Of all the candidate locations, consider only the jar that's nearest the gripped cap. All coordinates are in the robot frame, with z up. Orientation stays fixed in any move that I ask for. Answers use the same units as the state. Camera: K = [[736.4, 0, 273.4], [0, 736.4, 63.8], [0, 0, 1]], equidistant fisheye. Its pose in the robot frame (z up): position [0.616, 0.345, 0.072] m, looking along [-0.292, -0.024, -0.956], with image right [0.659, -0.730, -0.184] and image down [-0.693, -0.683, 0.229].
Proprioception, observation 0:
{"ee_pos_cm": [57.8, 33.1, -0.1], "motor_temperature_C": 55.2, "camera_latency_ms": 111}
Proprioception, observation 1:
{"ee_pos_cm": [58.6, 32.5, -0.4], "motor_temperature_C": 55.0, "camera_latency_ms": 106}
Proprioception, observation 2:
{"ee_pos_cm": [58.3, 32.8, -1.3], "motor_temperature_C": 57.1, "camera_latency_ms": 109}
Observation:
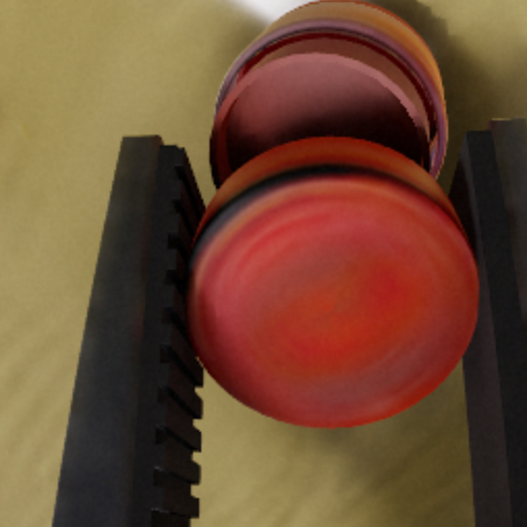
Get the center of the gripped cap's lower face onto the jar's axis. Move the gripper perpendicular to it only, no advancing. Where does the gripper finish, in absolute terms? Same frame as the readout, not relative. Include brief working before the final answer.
Now at [58.3, 32.8, -1.3]
Move by [0.7, 1.0, 0.0]
x: 58.3 + 0.7 = 59.0
y: 32.8 + 1.0 = 33.8
z: -1.3 + 0.0 = -1.3
Final answer: [59.0, 33.8, -1.3]
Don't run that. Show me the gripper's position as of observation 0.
[57.8, 33.1, -0.1]
